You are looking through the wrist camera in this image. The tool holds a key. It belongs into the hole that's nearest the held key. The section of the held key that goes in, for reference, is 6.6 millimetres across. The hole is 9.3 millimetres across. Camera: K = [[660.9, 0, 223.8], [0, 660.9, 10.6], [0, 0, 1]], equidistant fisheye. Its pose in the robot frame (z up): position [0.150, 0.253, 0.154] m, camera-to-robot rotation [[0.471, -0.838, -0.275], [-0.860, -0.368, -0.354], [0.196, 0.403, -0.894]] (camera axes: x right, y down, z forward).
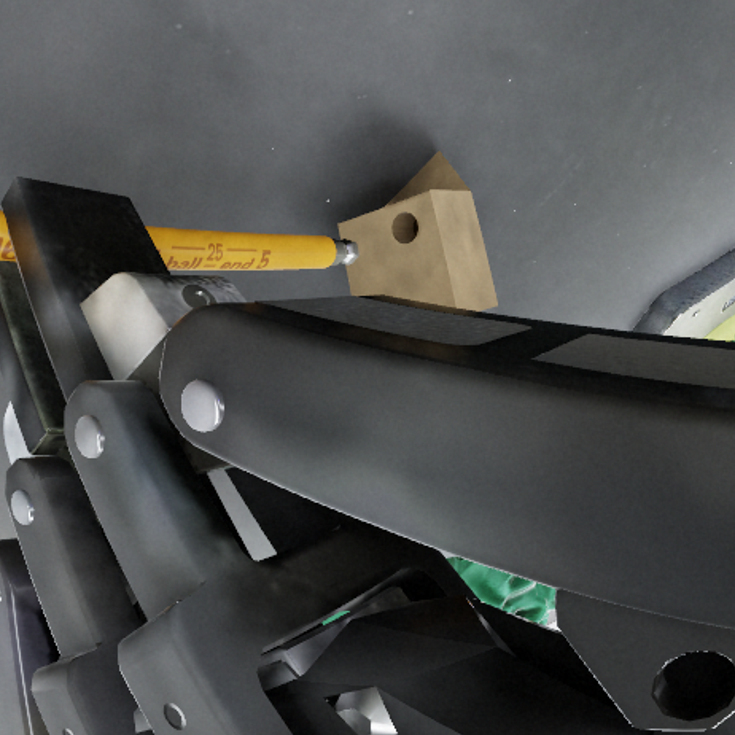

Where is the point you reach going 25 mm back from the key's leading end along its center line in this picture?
(286, 251)
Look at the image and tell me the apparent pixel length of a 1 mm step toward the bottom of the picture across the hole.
3.4
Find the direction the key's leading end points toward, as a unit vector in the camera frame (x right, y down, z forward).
[0.70, 0.27, 0.66]
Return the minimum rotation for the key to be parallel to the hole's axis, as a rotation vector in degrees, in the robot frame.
[-2, -1, 4]
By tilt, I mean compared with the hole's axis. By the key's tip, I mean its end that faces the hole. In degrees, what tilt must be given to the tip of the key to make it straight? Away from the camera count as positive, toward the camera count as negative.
-5°
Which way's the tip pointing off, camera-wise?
Away from the camera.
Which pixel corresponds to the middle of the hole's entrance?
(404, 227)
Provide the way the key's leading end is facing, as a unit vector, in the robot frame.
[-0.08, -0.94, -0.34]
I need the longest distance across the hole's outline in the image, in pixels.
32
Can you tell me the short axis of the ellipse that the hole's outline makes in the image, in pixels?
26
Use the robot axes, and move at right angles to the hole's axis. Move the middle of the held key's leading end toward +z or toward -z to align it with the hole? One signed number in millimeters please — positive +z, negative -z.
-7.0
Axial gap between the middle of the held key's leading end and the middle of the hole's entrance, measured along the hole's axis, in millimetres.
31.1 mm
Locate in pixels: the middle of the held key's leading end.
(351, 251)
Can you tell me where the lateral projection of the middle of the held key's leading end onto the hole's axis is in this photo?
(336, 230)
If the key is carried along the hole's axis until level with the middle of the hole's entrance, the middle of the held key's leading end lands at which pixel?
(419, 246)
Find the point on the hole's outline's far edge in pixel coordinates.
(391, 228)
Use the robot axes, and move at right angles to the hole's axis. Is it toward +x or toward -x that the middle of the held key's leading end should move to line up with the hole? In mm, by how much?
0.5 mm +x
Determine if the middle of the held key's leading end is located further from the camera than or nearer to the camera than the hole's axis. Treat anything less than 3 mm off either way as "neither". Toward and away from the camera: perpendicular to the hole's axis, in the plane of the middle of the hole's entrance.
Nearer
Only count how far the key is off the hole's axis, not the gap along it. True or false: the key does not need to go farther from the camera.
False
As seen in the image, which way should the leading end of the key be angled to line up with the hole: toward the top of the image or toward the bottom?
top
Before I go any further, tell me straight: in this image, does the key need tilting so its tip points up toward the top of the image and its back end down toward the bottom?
Yes
